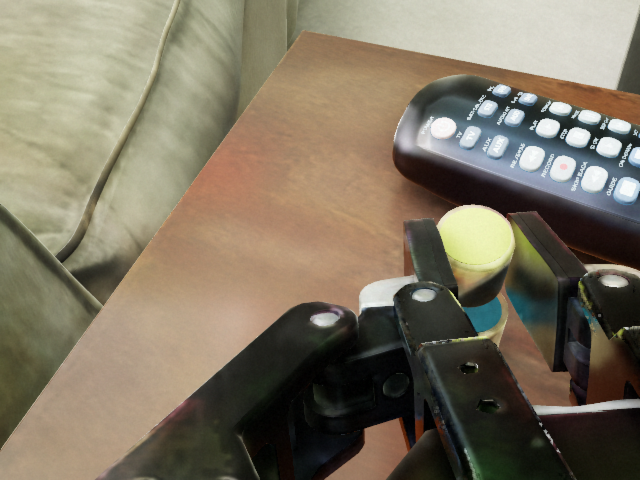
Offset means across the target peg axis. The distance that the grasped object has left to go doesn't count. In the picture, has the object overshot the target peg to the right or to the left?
It has overshot to the left.
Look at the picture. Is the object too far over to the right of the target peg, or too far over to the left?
left
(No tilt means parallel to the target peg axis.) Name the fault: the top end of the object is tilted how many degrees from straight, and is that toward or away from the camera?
10 degrees toward the camera
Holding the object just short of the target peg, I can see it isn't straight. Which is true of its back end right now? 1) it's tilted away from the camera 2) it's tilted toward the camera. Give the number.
2
